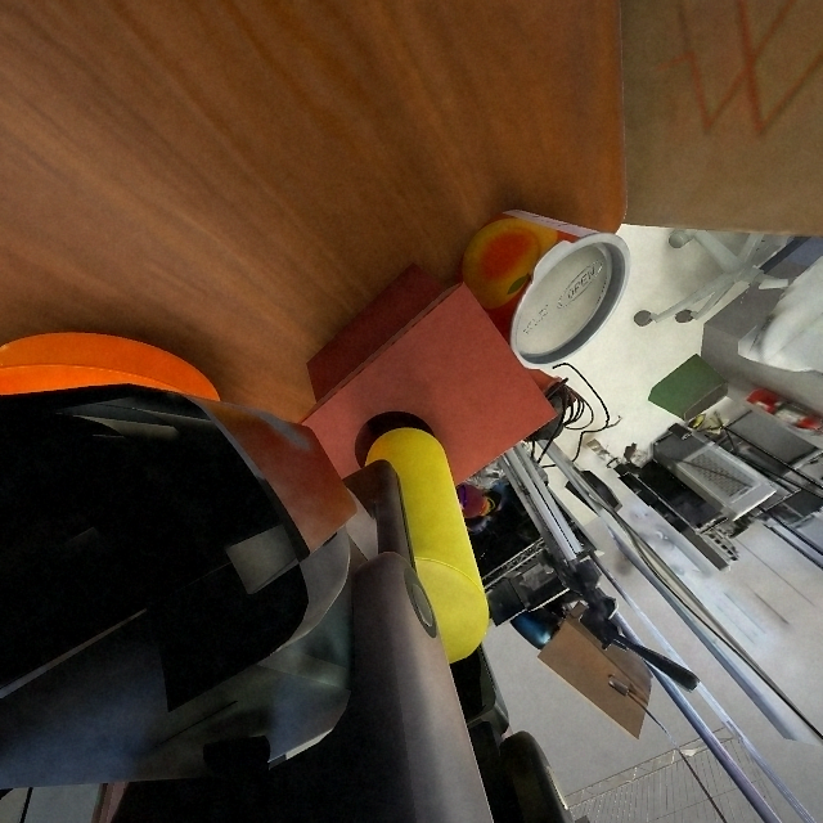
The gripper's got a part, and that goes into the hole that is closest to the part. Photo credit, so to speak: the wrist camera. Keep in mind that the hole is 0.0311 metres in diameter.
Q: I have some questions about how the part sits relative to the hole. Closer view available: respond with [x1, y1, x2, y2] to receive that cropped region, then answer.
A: [320, 370, 530, 580]
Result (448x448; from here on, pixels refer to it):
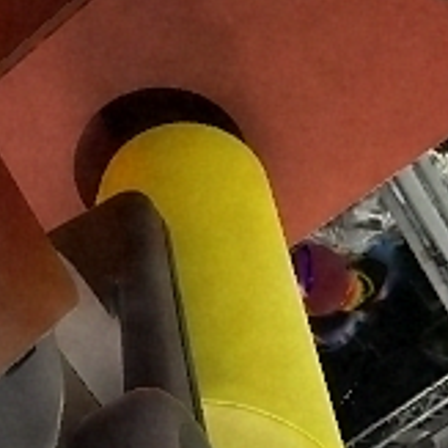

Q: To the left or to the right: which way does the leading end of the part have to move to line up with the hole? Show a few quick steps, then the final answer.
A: Leading end at (184, 201), hole at (162, 171)
Gap along the axis ≈ 3.0 mm
Pushed straight in, it lands at (184, 193)
Its miss has a component of 23.1 px to the right
Scale that way ≈ 5.67 px/mm
Offset = 23.1 / 5.67 = 4.1 mm
=> Left

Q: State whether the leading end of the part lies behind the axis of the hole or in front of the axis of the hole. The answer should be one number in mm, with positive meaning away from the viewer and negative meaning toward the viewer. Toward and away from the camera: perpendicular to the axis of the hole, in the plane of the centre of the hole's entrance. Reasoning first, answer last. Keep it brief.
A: Leading end at (184, 201), hole at (162, 171)
Gap along the axis ≈ 3.0 mm
Pushed straight in, it lands at (184, 193)
Its miss has a component of 21.5 px away from the viewer
Scale that way ≈ 5.08 px/mm
Offset = 21.5 / 5.08 = 4.2 mm
=> 4.2

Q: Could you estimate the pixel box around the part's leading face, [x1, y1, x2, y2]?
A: [99, 121, 270, 274]

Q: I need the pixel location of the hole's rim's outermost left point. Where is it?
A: (73, 168)

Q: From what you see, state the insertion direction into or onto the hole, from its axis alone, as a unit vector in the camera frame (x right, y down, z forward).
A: [-0.02, -0.33, 0.94]

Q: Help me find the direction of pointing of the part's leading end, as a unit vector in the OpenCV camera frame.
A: [-0.02, -0.31, 0.95]

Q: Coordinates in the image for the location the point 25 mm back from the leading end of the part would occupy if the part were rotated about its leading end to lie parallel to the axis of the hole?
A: (185, 293)
